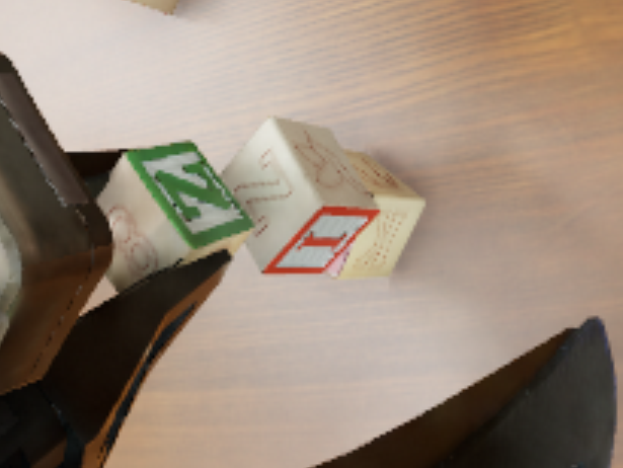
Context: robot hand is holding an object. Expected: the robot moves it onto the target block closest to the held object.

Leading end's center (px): [197, 218]
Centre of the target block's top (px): [263, 195]
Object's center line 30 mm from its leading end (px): [130, 239]
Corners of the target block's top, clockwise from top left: [269, 114], [322, 206], [260, 276], [209, 184]
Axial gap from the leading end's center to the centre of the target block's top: 6 mm
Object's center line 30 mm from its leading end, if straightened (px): [119, 212]
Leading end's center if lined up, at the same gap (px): [248, 193]

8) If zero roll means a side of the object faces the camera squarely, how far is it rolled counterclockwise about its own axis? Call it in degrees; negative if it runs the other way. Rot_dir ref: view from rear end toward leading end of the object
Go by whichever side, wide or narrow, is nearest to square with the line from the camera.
27.4

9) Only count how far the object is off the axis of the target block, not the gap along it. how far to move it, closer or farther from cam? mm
closer, 20 mm

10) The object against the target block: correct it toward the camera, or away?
toward the camera

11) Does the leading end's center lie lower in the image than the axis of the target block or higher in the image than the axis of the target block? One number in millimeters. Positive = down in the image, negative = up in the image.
8

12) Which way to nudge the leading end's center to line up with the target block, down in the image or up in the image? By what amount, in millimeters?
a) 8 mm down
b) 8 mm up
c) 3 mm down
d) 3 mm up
b

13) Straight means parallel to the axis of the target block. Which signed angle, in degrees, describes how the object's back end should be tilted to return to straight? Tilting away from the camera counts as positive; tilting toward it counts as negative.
+7.2°

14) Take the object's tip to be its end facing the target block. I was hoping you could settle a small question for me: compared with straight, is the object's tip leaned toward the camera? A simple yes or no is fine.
No

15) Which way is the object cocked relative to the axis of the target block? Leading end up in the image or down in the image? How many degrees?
Up, 12.0°

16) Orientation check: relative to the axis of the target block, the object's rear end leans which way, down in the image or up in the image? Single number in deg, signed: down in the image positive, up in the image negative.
12.0
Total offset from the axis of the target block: 21 mm
